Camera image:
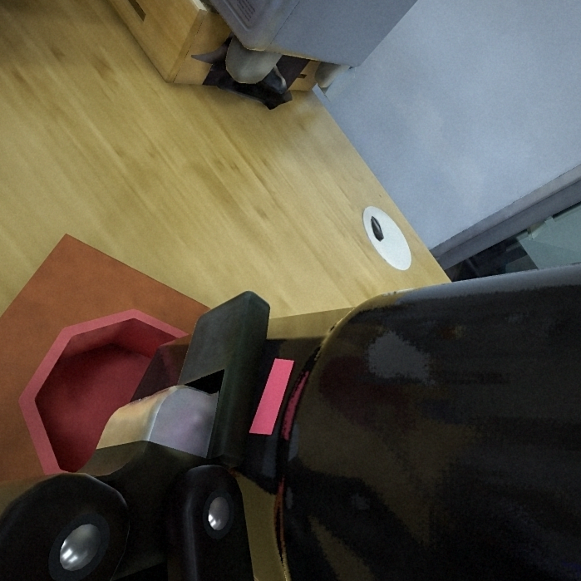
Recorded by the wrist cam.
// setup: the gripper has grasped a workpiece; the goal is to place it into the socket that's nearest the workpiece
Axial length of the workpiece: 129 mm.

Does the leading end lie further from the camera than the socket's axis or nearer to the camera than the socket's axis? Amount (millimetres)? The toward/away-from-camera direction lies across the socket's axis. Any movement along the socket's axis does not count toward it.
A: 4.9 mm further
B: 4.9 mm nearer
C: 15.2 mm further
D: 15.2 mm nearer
C

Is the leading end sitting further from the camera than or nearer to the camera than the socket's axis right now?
Further

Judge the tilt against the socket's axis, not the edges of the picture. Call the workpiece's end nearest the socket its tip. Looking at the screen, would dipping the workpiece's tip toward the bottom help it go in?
Yes

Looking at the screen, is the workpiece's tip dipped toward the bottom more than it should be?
No
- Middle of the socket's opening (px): [133, 394]
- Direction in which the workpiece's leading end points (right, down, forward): [-0.69, 0.08, 0.72]
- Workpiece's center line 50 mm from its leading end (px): [296, 427]
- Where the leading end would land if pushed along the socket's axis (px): [182, 407]
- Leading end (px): [200, 399]
